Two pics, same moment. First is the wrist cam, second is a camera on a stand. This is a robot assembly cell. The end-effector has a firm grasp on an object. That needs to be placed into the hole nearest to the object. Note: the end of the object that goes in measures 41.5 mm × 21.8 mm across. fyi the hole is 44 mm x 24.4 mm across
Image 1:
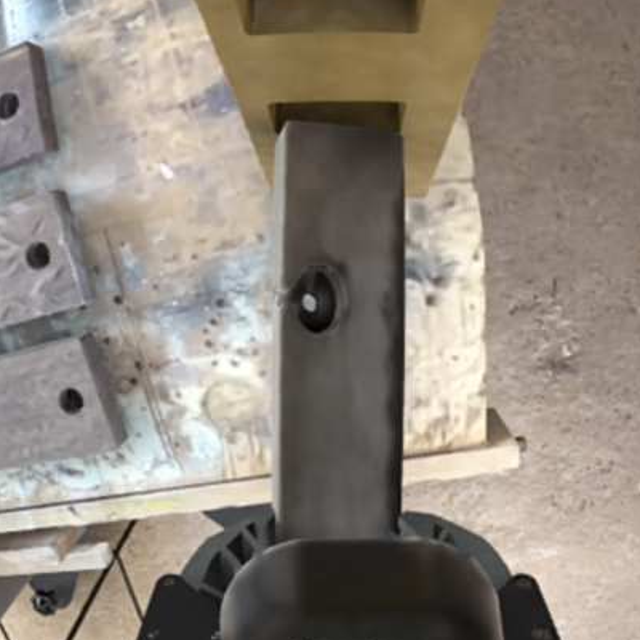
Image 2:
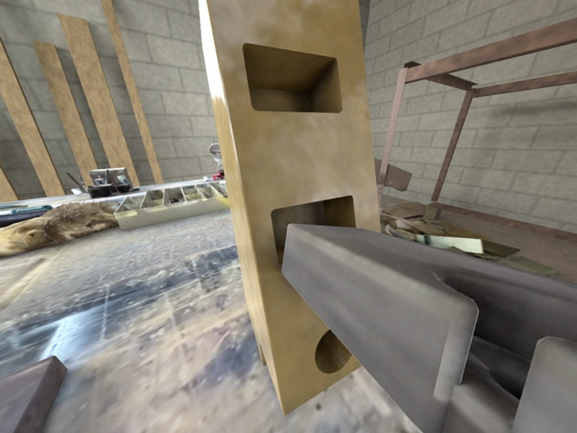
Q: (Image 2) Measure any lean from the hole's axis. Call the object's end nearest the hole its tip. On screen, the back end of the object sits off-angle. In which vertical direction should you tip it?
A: Up

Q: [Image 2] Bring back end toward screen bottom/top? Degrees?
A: Toward screen top, 3°

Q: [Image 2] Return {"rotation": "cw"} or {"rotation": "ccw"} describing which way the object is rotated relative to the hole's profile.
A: {"rotation": "cw"}

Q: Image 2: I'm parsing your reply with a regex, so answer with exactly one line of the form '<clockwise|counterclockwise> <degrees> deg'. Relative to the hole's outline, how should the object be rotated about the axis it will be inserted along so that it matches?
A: counterclockwise 15 deg

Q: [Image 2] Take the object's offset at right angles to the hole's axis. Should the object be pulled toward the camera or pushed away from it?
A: pulled

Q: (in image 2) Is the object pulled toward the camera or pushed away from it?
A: pushed

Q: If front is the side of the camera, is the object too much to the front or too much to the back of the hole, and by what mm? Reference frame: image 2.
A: Too much to the back, 4 mm.

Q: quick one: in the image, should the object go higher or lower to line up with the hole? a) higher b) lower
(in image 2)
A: a

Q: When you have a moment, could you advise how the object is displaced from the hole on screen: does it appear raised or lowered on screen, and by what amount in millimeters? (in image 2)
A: Lowered, 9 mm

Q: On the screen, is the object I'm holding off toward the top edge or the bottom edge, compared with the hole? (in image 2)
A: bottom

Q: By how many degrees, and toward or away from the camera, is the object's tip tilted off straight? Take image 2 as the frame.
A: 2 degrees, toward the camera.
